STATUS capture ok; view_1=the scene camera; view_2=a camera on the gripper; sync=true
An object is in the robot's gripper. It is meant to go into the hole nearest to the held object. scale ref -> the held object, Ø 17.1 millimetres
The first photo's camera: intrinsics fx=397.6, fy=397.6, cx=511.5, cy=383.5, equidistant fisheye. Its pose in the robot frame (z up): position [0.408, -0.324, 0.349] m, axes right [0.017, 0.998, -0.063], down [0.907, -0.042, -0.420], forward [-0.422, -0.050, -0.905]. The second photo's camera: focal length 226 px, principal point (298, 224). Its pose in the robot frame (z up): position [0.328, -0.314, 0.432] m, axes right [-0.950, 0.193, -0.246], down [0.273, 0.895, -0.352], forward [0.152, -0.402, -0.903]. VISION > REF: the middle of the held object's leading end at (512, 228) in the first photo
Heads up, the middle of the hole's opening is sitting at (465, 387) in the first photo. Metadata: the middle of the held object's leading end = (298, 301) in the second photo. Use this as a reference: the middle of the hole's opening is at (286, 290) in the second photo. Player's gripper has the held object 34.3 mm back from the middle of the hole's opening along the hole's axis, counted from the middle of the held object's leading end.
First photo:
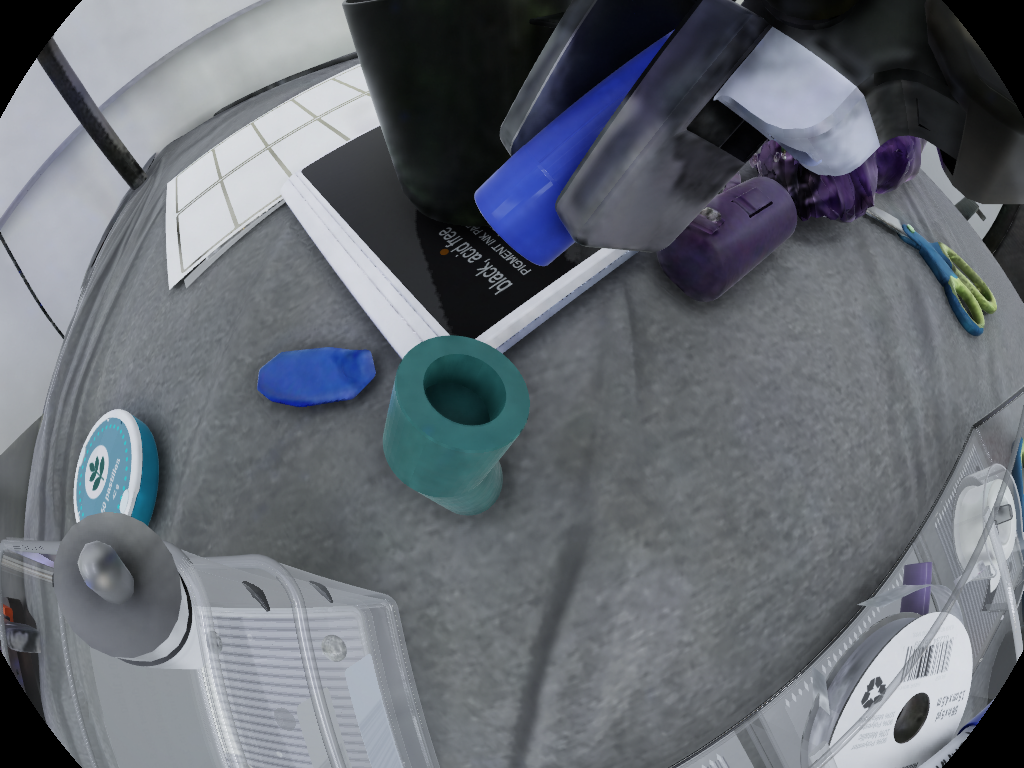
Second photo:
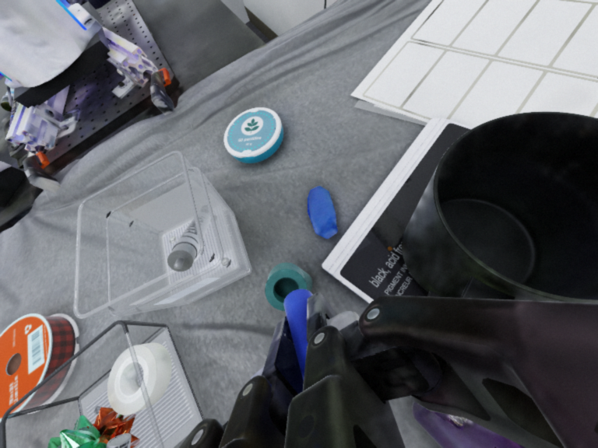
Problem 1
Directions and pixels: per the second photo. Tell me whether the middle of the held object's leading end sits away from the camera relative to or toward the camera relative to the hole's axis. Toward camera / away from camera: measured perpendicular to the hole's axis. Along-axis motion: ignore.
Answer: Toward

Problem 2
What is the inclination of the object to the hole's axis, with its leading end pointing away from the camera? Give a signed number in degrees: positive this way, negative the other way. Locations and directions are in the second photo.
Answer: -22.7

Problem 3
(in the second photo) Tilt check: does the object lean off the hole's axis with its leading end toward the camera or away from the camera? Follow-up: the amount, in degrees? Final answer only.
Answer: Toward, 22.7 degrees

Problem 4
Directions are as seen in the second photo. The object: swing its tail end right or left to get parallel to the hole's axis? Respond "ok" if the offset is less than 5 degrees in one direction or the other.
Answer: Left
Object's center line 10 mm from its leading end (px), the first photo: (556, 187)
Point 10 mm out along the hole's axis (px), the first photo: (480, 358)
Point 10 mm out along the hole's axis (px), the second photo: (286, 294)
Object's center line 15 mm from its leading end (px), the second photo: (305, 322)
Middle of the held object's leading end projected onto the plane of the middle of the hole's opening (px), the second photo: (296, 284)
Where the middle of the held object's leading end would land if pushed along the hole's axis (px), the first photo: (456, 356)

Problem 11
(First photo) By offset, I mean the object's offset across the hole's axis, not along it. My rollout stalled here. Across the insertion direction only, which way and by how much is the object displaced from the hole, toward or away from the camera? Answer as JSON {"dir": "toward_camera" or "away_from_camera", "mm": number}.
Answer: {"dir": "away_from_camera", "mm": 6.8}

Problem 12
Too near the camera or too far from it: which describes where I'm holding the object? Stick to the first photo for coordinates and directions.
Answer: Too far from it.
